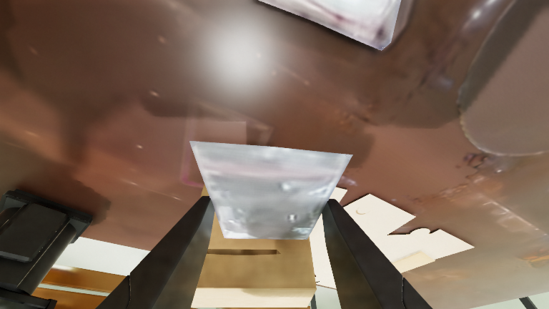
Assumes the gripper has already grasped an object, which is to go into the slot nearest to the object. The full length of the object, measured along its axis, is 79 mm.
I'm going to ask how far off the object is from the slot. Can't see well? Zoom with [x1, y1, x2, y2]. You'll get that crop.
[180, 70, 410, 300]
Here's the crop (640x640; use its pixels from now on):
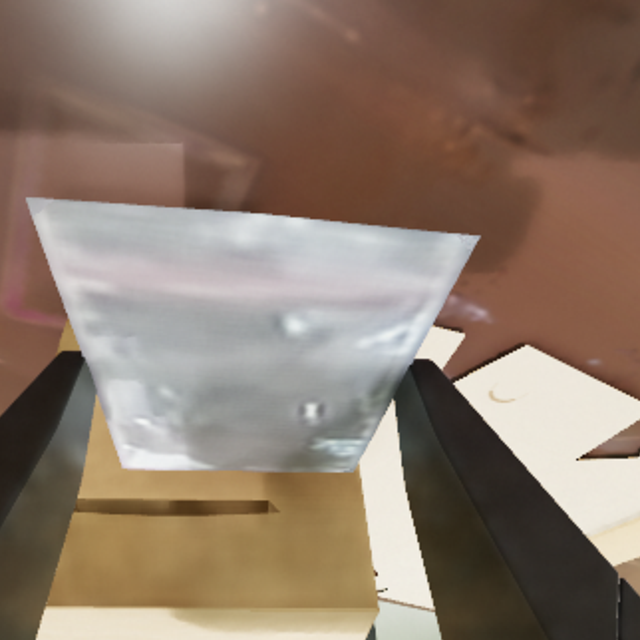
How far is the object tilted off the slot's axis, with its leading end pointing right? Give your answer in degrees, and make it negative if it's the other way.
1
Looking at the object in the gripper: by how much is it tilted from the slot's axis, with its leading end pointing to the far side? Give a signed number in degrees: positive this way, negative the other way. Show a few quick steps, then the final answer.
If it were straight, the object would be seen about 26° from end-on
It's seen about 19° from end-on
Its back end leans 26 - 19 = 7° to the near side, so its leading end points to the far side
Answer: 7
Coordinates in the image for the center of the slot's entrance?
(169, 507)
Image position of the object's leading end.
(239, 469)
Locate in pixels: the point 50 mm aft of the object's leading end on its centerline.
(242, 344)
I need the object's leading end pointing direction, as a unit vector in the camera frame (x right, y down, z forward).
[-0.04, 0.66, 0.75]
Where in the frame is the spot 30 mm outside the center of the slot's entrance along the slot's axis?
(158, 438)
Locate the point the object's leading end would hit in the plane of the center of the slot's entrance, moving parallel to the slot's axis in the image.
(238, 504)
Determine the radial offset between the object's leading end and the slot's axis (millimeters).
15.5 mm
